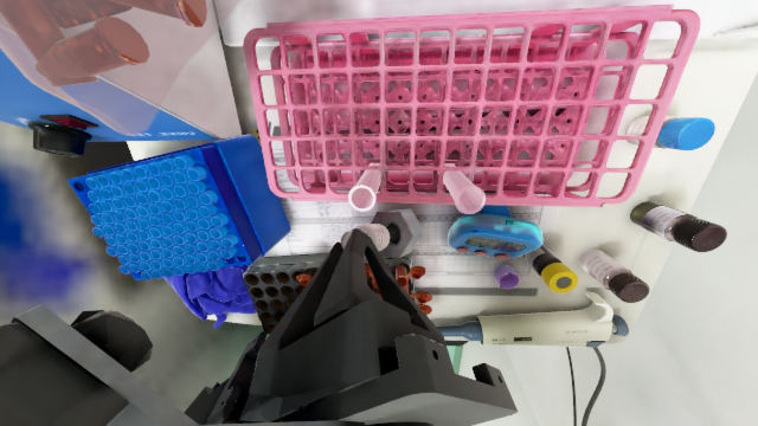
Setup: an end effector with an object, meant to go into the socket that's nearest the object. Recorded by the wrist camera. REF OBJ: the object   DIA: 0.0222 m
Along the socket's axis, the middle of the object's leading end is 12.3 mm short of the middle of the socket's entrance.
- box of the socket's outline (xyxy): [375, 221, 400, 247]
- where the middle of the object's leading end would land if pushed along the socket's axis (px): [384, 235]
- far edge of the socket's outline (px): [376, 236]
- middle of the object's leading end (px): [378, 236]
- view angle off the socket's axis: 21.4 degrees
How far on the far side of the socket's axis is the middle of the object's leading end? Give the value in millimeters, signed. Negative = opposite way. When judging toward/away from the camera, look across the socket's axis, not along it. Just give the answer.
3.8
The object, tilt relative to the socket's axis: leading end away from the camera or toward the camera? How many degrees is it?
toward, 3.5 degrees
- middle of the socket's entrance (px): [387, 234]
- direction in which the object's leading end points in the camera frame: [0.45, 0.00, 0.89]
